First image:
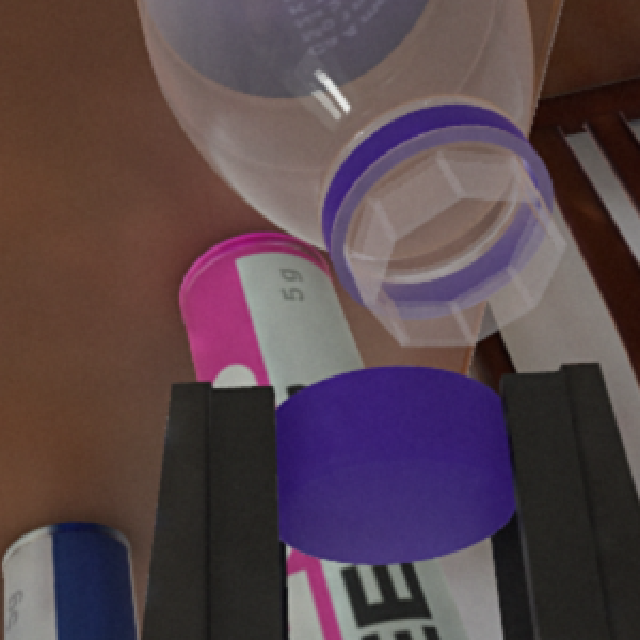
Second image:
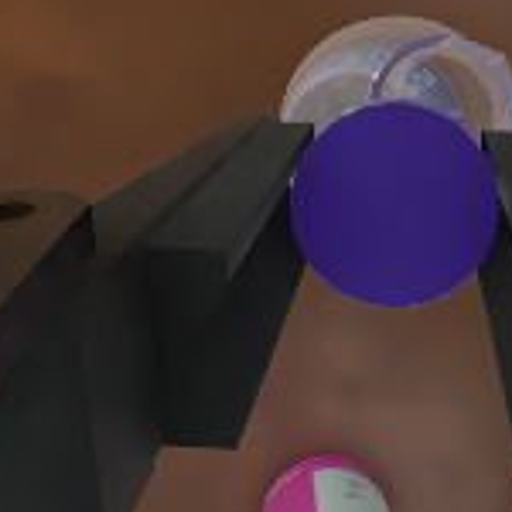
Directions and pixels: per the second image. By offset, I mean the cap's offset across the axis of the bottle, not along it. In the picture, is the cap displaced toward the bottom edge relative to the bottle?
Yes
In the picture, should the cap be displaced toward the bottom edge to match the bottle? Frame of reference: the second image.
No
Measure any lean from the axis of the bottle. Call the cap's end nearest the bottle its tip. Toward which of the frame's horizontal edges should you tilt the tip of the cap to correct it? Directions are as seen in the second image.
Toward the bottom edge
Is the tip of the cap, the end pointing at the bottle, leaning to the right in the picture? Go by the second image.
Yes
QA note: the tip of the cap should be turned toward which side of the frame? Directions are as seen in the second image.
Left
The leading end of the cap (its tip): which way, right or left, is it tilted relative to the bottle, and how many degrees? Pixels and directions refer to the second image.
Right, 12°
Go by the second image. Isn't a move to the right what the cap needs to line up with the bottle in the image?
Yes
